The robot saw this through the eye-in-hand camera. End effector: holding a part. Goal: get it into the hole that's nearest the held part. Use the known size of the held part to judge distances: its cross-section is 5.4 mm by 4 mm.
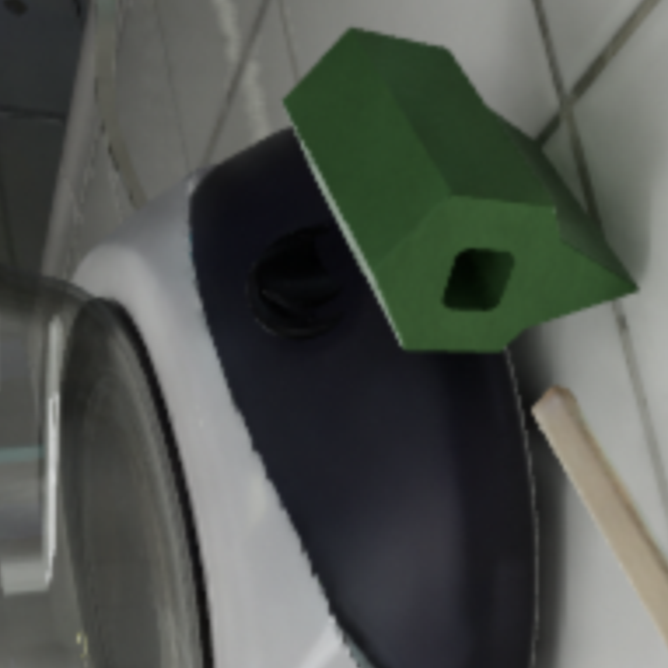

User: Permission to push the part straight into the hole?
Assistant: Not yet. Turn the part 22 deg anticlockwise, as seen from its tail end. Then slide it straight in.

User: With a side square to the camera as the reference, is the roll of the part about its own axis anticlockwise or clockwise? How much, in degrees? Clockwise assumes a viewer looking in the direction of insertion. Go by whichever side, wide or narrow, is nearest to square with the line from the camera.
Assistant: Hard to tell from this view: probably between 17 deg anticlockwise and 46 deg anticlockwise. A closer look or another angle would help.

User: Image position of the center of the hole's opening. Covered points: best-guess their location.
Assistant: (478, 280)

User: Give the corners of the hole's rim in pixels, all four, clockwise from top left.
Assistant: (458, 247), (518, 252), (497, 311), (438, 309)

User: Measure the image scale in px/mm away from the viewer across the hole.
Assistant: 5.2

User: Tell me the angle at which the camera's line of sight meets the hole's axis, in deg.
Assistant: 44

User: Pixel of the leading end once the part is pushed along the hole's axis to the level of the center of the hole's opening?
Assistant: (480, 281)

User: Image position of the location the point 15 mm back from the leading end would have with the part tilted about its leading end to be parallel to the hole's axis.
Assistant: (599, 482)

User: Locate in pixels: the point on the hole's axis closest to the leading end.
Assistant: (550, 401)
